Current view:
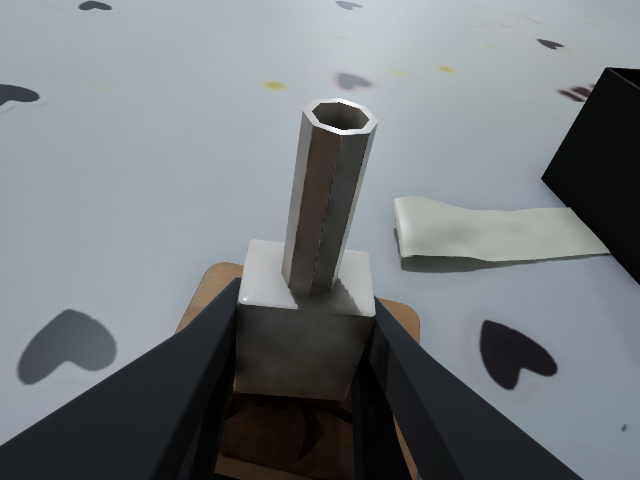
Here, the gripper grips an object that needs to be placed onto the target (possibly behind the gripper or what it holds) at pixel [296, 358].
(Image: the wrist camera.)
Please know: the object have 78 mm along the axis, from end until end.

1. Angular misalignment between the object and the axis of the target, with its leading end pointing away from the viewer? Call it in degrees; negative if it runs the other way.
0
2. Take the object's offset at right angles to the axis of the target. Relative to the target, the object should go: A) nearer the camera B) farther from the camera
B
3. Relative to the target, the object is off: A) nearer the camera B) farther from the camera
A
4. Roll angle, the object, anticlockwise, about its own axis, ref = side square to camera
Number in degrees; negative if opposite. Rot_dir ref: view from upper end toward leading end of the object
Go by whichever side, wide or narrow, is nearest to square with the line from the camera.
7
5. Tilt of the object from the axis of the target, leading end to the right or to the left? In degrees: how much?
0 degrees
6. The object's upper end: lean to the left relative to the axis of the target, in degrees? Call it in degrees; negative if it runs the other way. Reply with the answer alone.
0
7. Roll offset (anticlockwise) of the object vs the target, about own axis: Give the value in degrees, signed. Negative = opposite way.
10
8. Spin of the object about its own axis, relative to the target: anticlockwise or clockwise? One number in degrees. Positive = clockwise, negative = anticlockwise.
-10
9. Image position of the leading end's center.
(292, 364)
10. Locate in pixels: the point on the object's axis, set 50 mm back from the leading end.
(317, 236)
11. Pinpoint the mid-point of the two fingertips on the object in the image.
(301, 302)
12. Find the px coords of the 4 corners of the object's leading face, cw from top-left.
(244, 329), (343, 338), (345, 402), (233, 393)
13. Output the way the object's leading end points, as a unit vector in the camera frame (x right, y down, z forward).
[-0.15, 0.72, 0.67]
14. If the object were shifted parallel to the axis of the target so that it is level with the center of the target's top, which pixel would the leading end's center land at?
(291, 369)
